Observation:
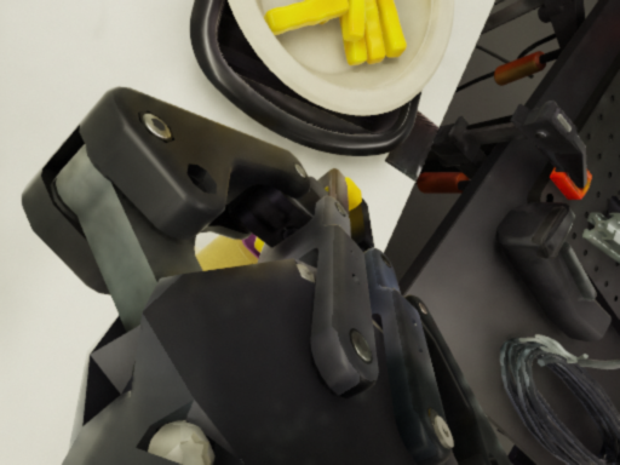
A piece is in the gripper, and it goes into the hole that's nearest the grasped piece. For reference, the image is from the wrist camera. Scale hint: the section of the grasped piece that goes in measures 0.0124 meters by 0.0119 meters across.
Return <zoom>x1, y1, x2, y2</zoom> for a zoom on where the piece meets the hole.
<zoom>190, 190, 320, 320</zoom>
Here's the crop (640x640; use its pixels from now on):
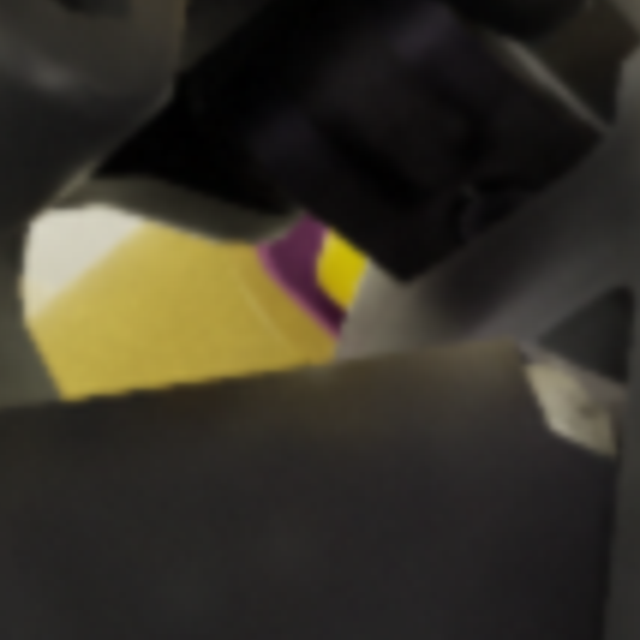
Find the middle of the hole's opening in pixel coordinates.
(325, 274)
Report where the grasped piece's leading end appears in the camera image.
(357, 280)
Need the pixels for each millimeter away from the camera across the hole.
4.5
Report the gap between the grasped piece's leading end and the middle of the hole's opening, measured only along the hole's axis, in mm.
4.9
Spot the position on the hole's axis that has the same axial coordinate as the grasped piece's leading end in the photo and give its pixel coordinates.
(361, 246)
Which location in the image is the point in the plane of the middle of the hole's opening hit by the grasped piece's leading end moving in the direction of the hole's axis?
(319, 309)
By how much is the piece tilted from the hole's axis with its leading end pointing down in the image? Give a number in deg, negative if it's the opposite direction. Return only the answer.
-4
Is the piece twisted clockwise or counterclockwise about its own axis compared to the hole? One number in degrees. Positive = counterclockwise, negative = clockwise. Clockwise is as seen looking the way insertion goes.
4
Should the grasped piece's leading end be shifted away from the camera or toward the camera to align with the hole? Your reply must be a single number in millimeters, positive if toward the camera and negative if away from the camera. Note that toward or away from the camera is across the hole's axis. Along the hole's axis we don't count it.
-5.6
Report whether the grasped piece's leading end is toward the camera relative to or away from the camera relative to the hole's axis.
Toward
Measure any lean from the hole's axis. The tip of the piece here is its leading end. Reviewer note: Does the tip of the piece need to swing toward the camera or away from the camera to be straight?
The tip needs to swing 12° toward the camera.
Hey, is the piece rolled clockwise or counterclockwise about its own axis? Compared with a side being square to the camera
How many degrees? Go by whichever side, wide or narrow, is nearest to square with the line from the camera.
28 deg counterclockwise
